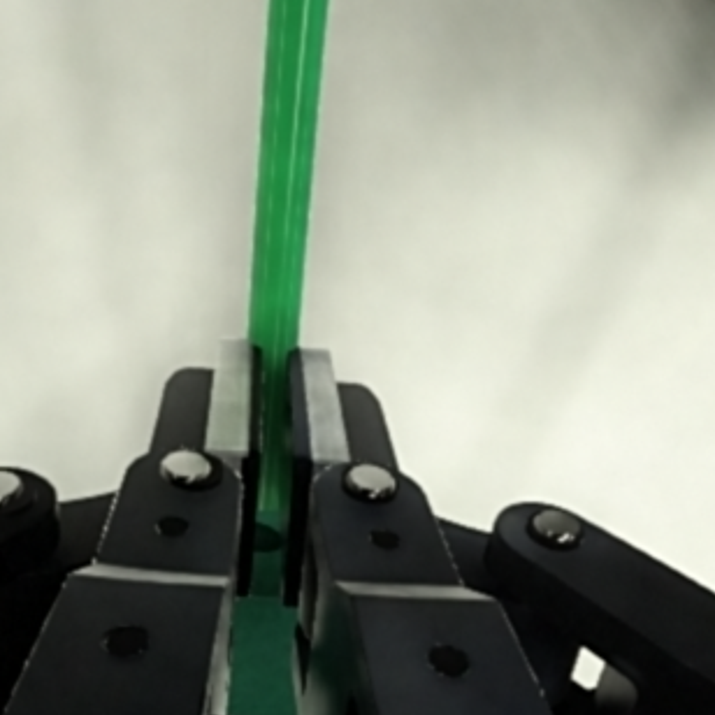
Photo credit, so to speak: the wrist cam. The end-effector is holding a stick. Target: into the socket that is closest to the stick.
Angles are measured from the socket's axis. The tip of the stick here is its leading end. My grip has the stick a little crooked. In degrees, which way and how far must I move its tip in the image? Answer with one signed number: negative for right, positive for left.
8°
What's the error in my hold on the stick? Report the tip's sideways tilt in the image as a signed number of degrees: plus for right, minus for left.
8°
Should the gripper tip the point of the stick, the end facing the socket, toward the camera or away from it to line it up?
Away from it
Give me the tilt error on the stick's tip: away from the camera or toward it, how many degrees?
Toward the camera, 2°
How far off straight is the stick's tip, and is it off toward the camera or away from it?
2°, toward the camera
